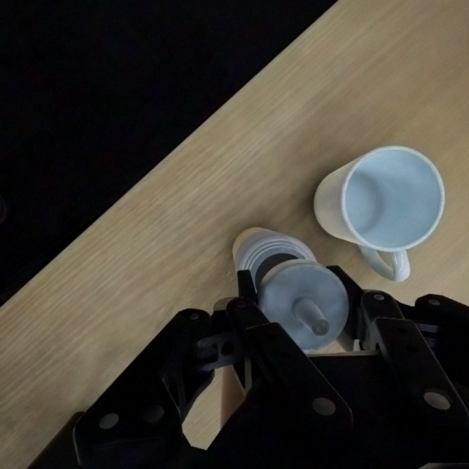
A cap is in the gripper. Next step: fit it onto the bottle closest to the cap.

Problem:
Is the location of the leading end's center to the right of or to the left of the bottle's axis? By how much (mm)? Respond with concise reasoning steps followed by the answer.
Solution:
Leading end at (298, 301), bottle at (282, 280)
Gap along the axis ≈ 24.6 mm
Pushed straight on, it lands at (287, 289)
Its miss has a component of 5.4 px right
Scale that way ≈ 1.84 px/mm
Offset = 5.4 / 1.84 = 2.9 mm
Final answer: Right, 2.9 mm

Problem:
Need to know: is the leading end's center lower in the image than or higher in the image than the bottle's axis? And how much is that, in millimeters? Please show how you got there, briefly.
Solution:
Leading end at (298, 301), bottle at (282, 280)
Gap along the axis ≈ 24.6 mm
Pushed straight on, it lands at (287, 289)
Its miss has a component of 8.5 px toward the bottom of the picture
Scale that way ≈ 1.83 px/mm
Offset = 8.5 / 1.83 = 4.6 mm
Final answer: Lower, 4.6 mm

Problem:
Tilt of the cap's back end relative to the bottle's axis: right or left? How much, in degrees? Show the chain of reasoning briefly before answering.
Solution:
Leading end at (298, 301)
30 mm back along its center line: (318, 324)
If it were straight, that would be at (317, 324)
The difference has a component of 0.5 px right
At about 2.71 px/mm, that's 0.5 / 2.71 = 0.2 mm
Its back end leans asin(0.2 / 30) = 0° that way
Final answer: 0 deg

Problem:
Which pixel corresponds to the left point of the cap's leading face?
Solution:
(255, 302)

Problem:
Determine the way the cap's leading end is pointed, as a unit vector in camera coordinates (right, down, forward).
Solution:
[-0.03, -0.06, 1.00]

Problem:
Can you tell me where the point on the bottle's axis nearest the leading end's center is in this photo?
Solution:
(292, 291)
